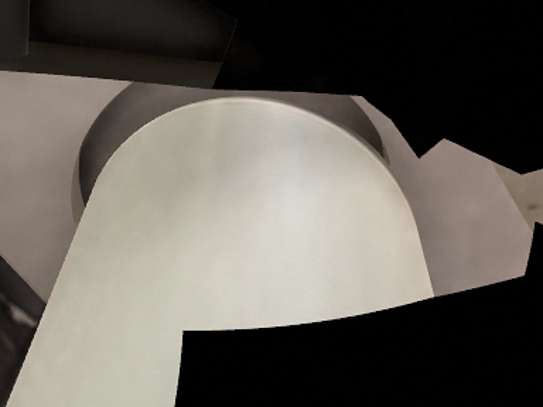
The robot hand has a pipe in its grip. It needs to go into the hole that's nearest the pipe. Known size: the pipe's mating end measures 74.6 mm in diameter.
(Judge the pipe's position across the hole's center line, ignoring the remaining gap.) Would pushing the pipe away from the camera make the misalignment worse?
Yes
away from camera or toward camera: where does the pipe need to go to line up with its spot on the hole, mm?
toward camera, 5 mm
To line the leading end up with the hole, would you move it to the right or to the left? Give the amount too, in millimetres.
left, 3 mm
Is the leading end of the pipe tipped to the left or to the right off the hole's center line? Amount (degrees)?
right, 4°
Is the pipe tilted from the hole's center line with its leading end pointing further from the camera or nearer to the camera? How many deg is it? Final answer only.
further, 1°
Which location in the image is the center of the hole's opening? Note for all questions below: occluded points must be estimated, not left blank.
(233, 207)
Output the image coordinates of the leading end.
(249, 251)
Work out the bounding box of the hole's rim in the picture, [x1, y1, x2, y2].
[71, 52, 394, 338]
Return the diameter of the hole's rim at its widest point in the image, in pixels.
323 px
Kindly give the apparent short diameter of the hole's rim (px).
285 px
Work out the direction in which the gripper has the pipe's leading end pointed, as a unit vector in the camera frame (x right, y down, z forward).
[0.04, -0.48, 0.87]
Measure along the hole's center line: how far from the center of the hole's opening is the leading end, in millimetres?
12 mm
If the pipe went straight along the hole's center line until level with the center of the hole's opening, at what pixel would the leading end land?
(247, 225)
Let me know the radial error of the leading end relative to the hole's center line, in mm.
6 mm
